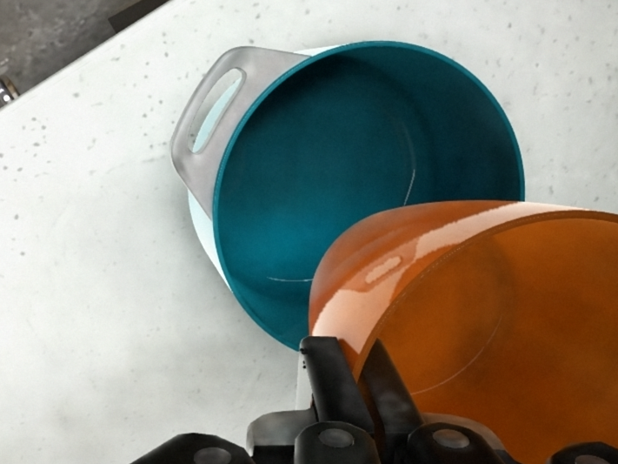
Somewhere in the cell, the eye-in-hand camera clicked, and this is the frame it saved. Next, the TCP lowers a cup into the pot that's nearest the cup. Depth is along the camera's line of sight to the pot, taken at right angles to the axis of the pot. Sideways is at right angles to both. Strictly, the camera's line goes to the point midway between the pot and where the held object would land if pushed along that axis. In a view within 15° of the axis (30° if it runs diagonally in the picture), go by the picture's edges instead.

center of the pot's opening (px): x=373, y=209
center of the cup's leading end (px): x=397, y=297
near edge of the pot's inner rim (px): x=239, y=132
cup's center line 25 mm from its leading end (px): x=433, y=327
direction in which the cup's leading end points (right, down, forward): [-0.13, -0.26, 0.96]
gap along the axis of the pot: 0.0714 m
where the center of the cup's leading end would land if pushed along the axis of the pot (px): x=318, y=243
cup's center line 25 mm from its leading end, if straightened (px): x=437, y=324
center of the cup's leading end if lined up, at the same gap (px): x=468, y=254
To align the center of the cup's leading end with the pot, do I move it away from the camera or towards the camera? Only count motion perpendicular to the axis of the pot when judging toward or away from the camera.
away
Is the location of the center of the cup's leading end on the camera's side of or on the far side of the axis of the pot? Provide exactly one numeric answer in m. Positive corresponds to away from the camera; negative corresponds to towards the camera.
-0.0114
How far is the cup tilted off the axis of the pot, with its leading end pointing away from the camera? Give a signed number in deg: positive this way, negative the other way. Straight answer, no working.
+1.2
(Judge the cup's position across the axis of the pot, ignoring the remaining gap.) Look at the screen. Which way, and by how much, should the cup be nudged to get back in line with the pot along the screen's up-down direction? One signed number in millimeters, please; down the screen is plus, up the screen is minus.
-19.3 mm
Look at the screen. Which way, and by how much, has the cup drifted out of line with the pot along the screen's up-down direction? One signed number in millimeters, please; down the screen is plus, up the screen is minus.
+19.3 mm
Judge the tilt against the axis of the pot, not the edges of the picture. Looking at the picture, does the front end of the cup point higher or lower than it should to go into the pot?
higher
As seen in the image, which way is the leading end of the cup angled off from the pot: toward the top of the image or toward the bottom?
top
